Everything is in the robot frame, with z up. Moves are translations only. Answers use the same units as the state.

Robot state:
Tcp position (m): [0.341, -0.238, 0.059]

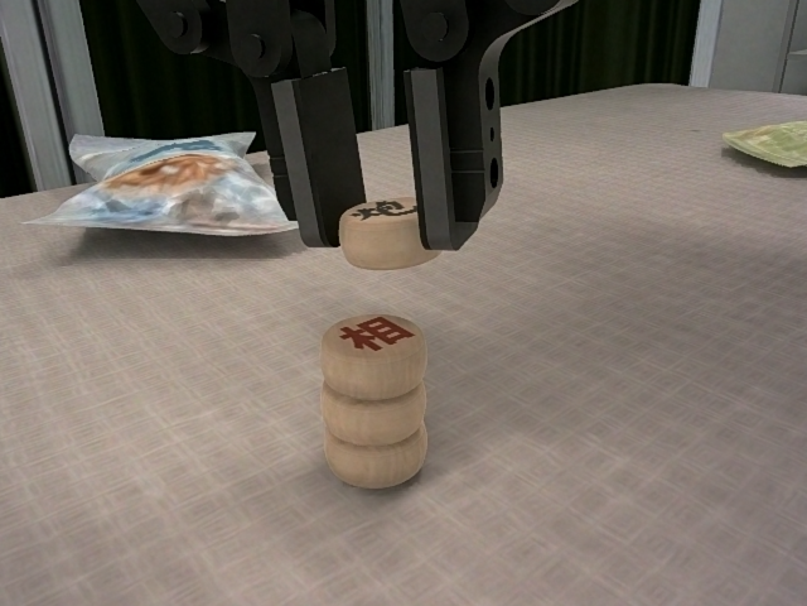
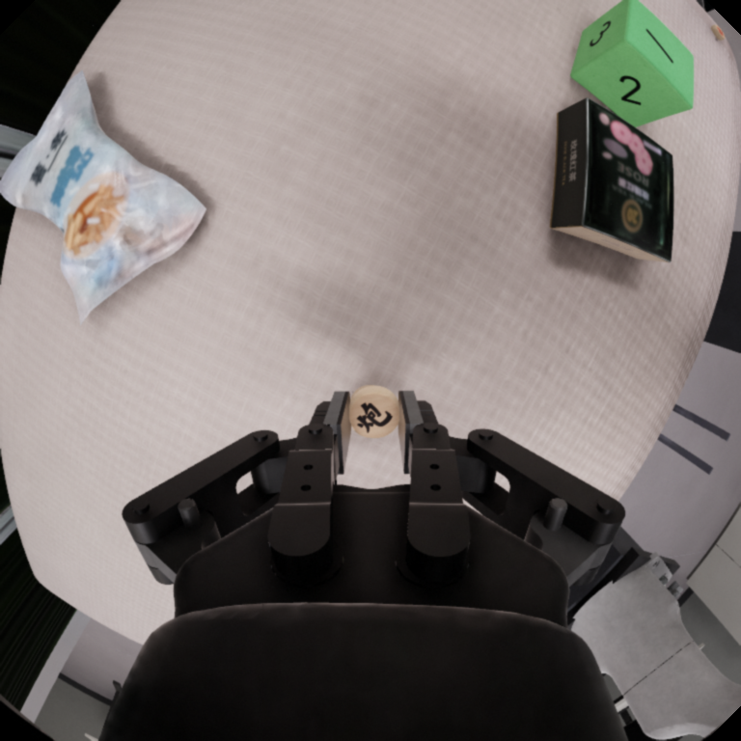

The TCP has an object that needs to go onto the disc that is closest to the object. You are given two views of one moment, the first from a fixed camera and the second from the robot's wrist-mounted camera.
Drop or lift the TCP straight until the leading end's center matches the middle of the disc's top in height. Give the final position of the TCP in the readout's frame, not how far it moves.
[0.341, -0.238, 0.045]
